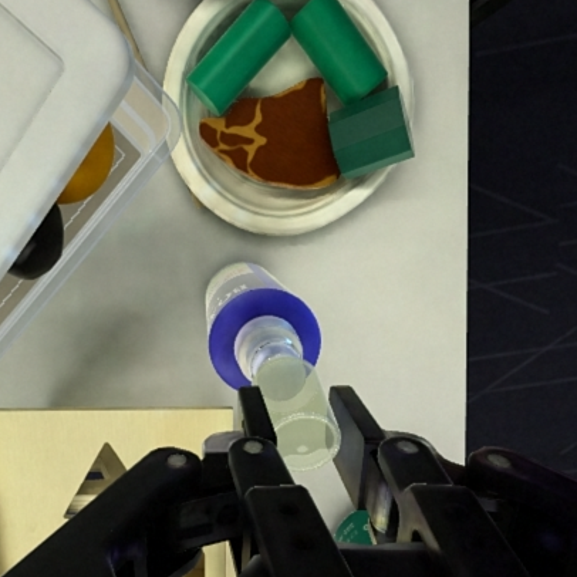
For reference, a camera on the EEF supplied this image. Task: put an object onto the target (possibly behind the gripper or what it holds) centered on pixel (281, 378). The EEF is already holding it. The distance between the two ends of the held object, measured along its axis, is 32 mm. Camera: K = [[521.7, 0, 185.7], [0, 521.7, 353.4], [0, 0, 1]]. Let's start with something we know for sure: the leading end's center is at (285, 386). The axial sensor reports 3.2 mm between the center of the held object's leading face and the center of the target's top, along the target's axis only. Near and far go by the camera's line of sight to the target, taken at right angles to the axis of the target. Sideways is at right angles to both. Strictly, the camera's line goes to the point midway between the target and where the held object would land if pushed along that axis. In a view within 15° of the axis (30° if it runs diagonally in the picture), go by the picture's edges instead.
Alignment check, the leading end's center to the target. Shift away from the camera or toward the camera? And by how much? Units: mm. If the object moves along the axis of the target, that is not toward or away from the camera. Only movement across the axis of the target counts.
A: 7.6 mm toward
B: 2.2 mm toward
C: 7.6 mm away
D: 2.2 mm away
B

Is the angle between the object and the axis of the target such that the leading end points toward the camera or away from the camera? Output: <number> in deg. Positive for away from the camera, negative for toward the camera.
-12.4

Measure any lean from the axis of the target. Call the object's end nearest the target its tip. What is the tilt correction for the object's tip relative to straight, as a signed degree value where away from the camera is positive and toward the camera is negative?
+12.4°

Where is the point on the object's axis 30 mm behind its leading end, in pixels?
(301, 440)

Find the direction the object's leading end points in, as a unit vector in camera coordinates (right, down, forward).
[0.00, -0.48, 0.88]

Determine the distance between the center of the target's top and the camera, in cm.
18.8 cm

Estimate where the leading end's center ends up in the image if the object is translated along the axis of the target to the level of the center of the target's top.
(283, 383)
